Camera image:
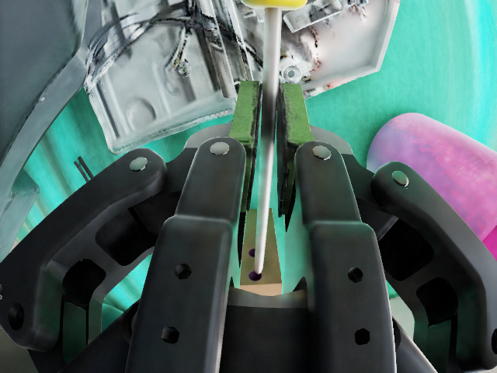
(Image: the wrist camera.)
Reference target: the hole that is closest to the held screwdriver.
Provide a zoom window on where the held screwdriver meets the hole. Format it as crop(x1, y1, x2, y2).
crop(220, 210, 320, 310)
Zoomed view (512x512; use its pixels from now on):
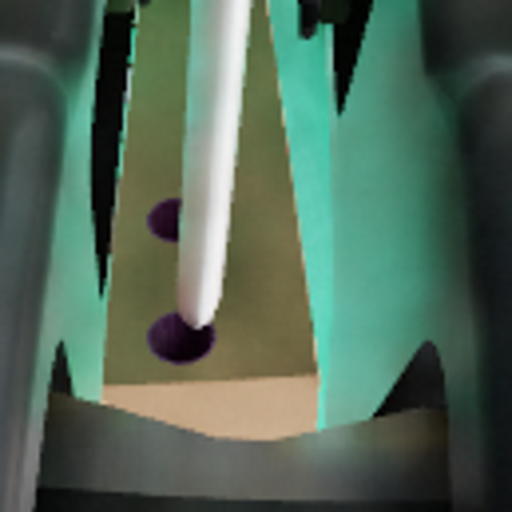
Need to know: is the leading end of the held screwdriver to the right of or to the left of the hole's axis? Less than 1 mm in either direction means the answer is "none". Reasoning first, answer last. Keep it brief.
Leading end at (195, 325), hole at (181, 337)
Gap along the axis ≈ 2.7 mm
Pushed straight in, it lands at (196, 337)
Its miss has a component of 14.5 px to the right
Scale that way ≈ 7.31 px/mm
Offset = 14.5 / 7.31 = 2.0 mm
So: Right
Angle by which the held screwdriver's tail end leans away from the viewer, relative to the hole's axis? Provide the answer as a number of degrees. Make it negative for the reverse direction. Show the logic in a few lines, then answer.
Leading end at (195, 325)
50 mm back along its center line: (217, 77)
If it were straight, that would be at (179, 37)
The difference has a component of 38.4 px toward the viewer
At about 5.91 px/mm, that's 38.4 / 5.91 = 6.5 mm
Its tail end leans asin(6.5 / 50) = 7° that way, so its leading end points away from the viewer
So: -7
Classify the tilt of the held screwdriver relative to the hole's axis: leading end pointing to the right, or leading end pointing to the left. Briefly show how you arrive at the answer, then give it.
Leading end at (195, 325)
50 mm back along its center line: (217, 77)
If it were straight, that would be at (179, 37)
The difference has a component of 34.2 px to the right
At about 9.44 px/mm, that's 34.2 / 9.44 = 3.6 mm
Its tail end leans asin(3.6 / 50) = 4° that way, so its leading end points to the left
So: Left
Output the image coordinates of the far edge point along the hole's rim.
(180, 313)
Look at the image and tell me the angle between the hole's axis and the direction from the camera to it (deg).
38°
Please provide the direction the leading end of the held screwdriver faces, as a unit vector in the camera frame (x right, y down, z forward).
[-0.01, 0.79, 0.61]
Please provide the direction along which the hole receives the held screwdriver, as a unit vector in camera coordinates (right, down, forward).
[0.06, 0.86, 0.50]
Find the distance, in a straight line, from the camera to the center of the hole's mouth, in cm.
16.5 cm
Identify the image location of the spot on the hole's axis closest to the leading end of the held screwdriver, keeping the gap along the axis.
(180, 325)
